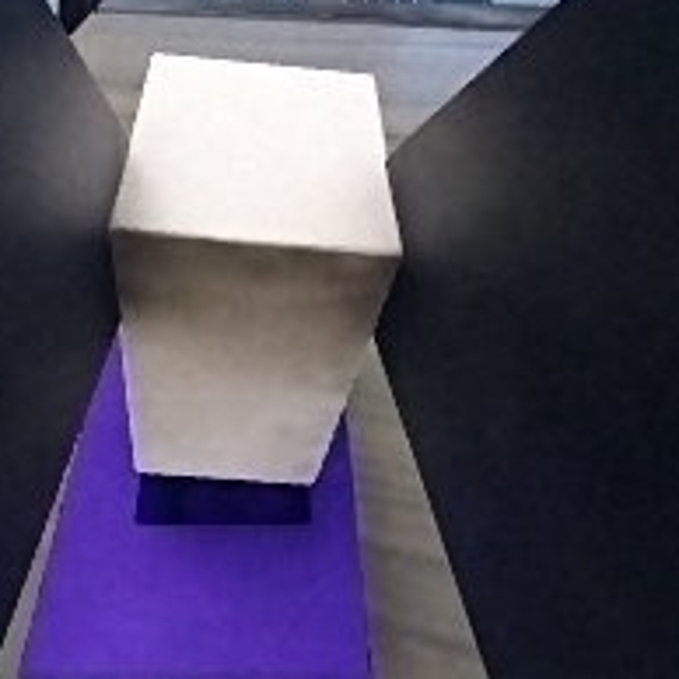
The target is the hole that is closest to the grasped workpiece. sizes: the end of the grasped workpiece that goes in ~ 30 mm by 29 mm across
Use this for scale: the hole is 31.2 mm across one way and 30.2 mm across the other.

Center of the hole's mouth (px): (226, 439)
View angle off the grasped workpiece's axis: 25 degrees
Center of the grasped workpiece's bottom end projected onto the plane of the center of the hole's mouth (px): (238, 439)
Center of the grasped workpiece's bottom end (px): (231, 393)
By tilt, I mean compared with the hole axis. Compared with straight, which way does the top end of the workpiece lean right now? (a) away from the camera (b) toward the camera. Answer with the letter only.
b
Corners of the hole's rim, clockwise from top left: (158, 371), (304, 367), (311, 524), (132, 525)
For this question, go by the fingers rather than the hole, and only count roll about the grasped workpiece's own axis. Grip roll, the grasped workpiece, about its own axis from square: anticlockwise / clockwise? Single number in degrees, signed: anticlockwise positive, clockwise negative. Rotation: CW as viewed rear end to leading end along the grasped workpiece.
-2
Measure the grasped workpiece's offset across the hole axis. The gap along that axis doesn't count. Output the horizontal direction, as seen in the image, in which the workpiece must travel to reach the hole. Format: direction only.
left
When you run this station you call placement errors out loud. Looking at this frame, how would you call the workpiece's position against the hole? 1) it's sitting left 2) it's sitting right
2
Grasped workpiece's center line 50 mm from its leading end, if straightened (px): (197, 176)
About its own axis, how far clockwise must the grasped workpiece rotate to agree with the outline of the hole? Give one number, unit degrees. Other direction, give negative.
-1
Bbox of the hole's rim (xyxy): [132, 367, 311, 525]
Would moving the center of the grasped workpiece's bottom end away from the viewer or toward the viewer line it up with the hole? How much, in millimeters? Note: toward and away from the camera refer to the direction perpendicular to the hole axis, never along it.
Away, 0.5 mm
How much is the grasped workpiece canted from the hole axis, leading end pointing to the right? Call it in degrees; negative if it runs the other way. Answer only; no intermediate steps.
-8
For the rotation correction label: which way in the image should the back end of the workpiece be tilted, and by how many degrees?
Left, 8°
